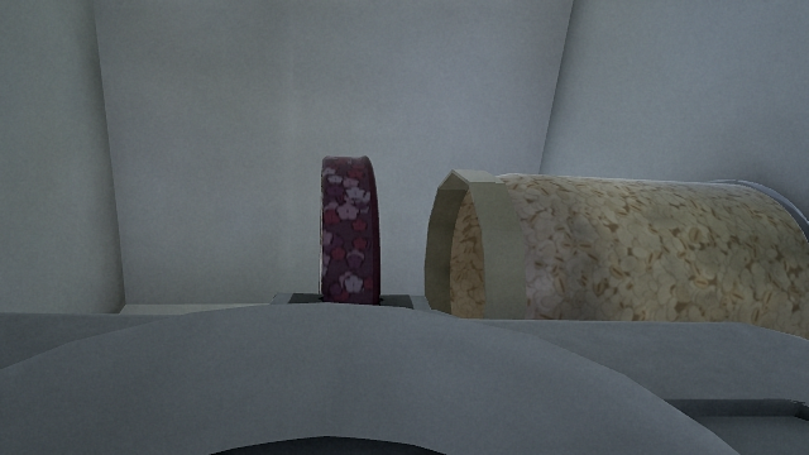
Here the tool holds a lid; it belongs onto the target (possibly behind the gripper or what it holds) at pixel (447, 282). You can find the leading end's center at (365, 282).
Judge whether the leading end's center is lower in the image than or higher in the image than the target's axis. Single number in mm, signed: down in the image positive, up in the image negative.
+0.5
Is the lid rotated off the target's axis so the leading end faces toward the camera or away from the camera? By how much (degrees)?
1° toward
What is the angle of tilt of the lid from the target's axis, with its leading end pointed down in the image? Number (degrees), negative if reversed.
-1
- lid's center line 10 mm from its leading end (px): (340, 282)
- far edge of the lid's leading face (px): (355, 282)
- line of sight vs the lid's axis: 84°
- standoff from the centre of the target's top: 35.1 mm
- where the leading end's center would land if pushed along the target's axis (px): (447, 283)
